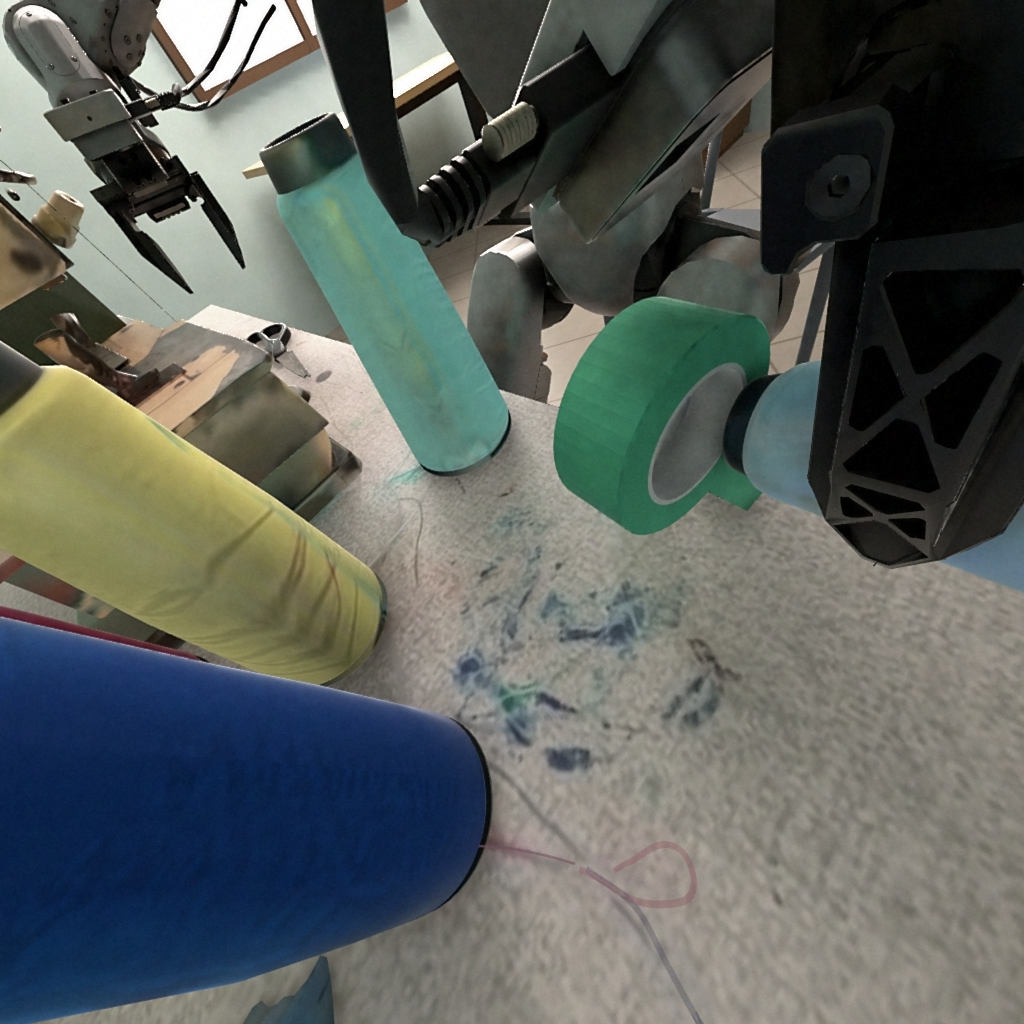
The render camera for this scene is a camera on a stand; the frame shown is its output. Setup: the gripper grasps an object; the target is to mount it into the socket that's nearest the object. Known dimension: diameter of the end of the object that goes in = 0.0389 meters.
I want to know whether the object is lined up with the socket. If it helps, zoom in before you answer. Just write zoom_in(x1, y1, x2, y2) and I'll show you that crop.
zoom_in(610, 240, 900, 530)
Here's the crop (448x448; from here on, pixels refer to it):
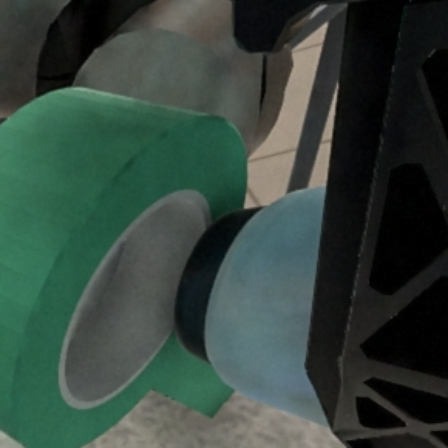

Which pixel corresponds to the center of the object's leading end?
(212, 283)

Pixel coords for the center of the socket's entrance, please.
(136, 308)

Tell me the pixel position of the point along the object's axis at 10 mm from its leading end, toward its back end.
(265, 293)

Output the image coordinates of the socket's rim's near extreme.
(88, 292)

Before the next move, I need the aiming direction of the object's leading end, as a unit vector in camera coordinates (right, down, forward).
[-0.57, -0.33, 0.75]

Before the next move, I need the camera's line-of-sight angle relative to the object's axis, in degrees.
65

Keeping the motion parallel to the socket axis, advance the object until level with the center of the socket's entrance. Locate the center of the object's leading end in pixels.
(198, 278)

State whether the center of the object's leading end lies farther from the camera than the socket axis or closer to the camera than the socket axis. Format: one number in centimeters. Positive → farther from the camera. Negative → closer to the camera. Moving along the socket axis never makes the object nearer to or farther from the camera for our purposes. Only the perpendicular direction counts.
+1.9

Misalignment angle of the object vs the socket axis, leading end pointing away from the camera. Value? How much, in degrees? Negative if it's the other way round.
+7

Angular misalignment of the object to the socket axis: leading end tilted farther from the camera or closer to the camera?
farther
